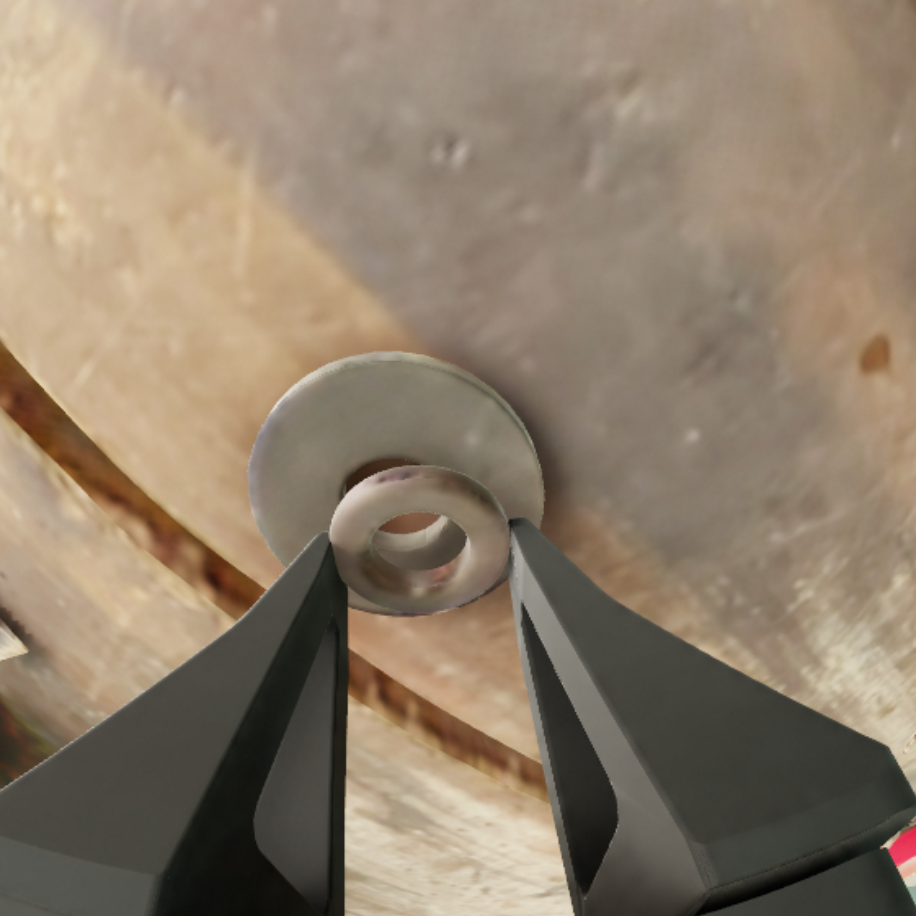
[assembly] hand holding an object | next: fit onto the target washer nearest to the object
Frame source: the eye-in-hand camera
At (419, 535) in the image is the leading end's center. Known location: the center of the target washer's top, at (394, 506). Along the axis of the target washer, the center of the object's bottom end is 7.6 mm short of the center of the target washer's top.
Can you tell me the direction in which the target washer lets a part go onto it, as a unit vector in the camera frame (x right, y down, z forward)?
[-0.03, -0.26, 0.97]

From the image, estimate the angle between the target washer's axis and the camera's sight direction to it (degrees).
34.0°

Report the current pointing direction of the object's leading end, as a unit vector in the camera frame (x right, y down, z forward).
[-0.09, -0.36, 0.93]

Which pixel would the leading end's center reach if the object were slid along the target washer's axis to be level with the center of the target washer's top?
(421, 511)

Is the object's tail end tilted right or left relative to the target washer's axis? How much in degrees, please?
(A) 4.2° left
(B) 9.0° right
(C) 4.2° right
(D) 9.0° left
C

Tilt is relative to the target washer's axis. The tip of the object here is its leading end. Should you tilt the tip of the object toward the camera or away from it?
away

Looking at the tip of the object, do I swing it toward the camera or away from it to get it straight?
Away

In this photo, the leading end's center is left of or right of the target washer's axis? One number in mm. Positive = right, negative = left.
4.7

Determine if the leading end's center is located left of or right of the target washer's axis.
Right

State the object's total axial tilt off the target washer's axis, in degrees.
7.3°
